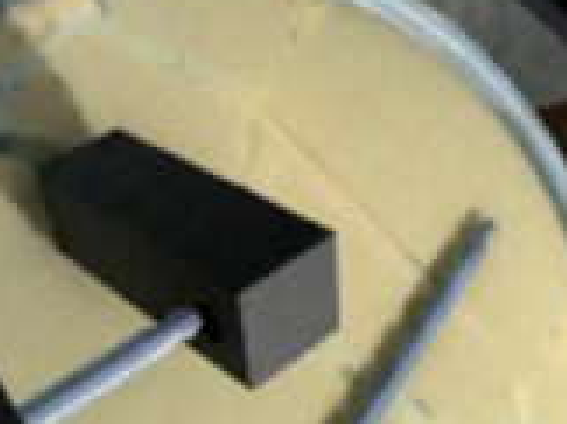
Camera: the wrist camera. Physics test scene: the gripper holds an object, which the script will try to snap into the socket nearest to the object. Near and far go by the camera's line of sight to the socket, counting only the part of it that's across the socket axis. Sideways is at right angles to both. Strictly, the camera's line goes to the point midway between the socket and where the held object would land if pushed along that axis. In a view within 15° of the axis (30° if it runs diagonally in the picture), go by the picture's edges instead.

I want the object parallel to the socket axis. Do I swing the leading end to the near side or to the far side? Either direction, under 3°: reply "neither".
far side
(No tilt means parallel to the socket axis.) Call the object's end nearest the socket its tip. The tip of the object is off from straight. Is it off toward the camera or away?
toward
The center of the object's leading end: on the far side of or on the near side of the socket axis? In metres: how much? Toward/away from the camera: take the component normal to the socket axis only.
near side, 0.0026 m
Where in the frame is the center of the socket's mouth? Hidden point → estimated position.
(207, 321)
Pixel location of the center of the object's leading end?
(195, 316)
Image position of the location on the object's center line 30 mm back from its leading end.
(80, 388)
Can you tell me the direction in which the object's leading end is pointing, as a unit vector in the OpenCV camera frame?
[0.79, -0.47, 0.39]
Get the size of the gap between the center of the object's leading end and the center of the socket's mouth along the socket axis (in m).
0.0031 m
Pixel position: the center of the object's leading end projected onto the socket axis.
(196, 328)
